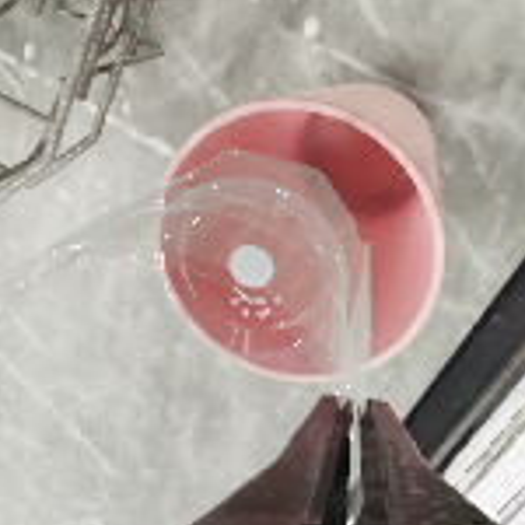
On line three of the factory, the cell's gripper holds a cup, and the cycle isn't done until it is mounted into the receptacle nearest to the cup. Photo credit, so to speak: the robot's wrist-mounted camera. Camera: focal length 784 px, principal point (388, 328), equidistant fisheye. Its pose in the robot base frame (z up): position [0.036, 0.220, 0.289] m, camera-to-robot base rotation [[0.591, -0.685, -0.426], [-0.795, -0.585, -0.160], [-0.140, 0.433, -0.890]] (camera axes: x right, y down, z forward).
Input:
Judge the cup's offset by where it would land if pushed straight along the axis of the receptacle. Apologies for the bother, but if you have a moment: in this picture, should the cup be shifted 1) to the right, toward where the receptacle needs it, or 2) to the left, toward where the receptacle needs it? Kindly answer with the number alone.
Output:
1
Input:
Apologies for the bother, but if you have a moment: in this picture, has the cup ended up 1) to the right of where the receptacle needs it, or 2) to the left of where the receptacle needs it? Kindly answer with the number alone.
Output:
2
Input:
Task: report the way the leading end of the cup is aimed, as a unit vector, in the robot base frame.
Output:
[0.00, 0.07, -1.00]
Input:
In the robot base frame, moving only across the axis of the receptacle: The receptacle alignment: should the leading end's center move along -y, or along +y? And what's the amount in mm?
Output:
7 mm -y
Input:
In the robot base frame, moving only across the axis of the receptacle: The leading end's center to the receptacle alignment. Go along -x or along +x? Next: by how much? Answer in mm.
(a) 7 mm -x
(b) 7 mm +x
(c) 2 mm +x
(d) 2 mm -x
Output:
b
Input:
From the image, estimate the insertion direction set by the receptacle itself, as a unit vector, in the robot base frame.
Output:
[0.00, 0.00, -1.00]
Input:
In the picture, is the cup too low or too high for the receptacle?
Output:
It's too low in the picture.
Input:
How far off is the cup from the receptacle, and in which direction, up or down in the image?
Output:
2 mm down
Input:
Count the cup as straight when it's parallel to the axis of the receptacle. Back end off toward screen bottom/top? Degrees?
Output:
Toward screen bottom, 2°
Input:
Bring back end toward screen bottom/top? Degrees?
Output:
Toward screen top, 2°
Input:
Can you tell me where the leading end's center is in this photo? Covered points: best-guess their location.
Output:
(256, 258)
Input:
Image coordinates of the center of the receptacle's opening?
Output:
(291, 250)
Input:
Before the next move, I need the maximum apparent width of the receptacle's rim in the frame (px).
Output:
283
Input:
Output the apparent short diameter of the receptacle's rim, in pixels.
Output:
257
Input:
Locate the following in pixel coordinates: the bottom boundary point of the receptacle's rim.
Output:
(298, 375)
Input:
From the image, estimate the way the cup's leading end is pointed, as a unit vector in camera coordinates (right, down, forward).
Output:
[0.08, -0.47, 0.88]
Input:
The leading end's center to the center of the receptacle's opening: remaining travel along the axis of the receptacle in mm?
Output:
3 mm
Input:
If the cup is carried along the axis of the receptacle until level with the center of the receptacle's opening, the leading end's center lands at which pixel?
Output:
(259, 254)
